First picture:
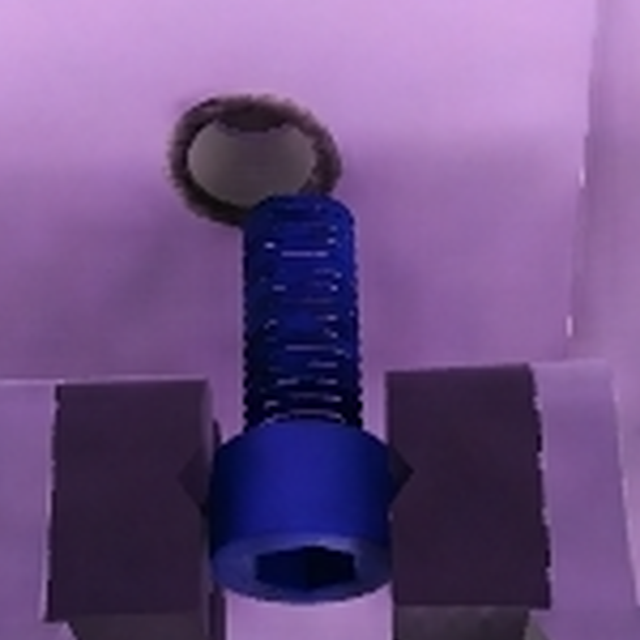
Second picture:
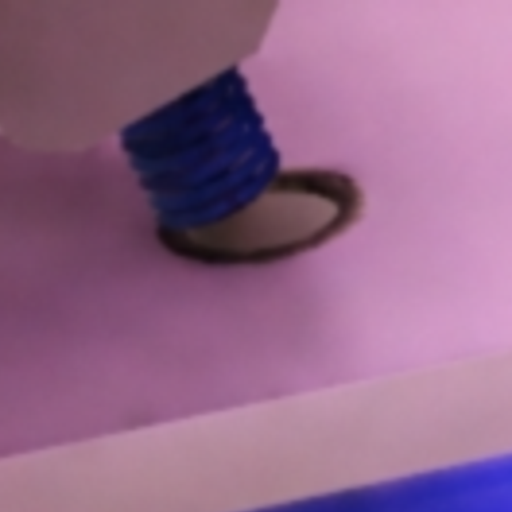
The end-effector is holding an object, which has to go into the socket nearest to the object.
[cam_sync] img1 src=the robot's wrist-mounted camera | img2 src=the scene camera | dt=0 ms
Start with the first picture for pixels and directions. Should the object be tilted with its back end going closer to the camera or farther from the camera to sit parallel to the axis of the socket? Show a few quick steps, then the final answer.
If it were straight, the object would be seen about 41° from end-on
It's seen about 54° from end-on
Its back end leans 54 - 41 = 13° farther from the camera, so its leading end points closer to the camera
Answer: closer

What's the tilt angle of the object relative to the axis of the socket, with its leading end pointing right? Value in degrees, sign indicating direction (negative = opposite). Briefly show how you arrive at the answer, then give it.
Leading end at (298,220)
20 mm back along its center line: (299,462)
If it were straight, that would be at (299,421)
The difference has a component of 1.5 px right
At about 15.13 px/mm, that's 1.5 / 15.13 = 0.1 mm
Its back end leans asin(0.1 / 20) = 0° that way
Answer: 0

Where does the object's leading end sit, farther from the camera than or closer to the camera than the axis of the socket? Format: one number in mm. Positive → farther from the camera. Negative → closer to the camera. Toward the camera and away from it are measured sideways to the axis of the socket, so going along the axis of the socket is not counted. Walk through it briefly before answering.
The first picture: leading end at (298,220), socket at (251,163)
The second picture: leading end at (219,191), socket at (261,215)
Let g be the gap along the axis, d the offset away from the first picture's camera, and s the offset to the right in the first picture
s ≈ 3.5 mm
In the first picture it looks 4.0 mm out along the axis: 0.62 g + 0.78 d - 0.02 s = 4.0
In the second picture it looks 1.8 mm out along the axis: 0.91 g - 0.01 d - 0.42 s = 1.8
Solving: g = 3.6 mm, d = 2.3 mm
Answer: +2.3

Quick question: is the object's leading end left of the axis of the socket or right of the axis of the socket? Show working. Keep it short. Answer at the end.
Leading end at (298,220), socket at (251,163)
Gap along the axis ≈ 3.6 mm
Pushed straight in, it lands at (298,188)
Its miss has a component of 47.5 px right
Scale that way ≈ 13.55 px/mm
Offset = 47.5 / 13.55 = 3.5 mm
Answer: right
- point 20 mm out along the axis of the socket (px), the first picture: (246,356)
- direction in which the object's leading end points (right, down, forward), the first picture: [0.01, -0.87, 0.49]
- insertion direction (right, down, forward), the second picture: [0.12, 0.86, 0.49]
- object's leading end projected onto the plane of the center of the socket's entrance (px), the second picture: (229,246)

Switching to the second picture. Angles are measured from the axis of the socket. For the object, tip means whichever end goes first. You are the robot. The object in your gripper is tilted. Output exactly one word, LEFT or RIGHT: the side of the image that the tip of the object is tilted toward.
RIGHT

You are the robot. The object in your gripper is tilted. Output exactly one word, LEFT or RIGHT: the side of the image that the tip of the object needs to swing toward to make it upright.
LEFT
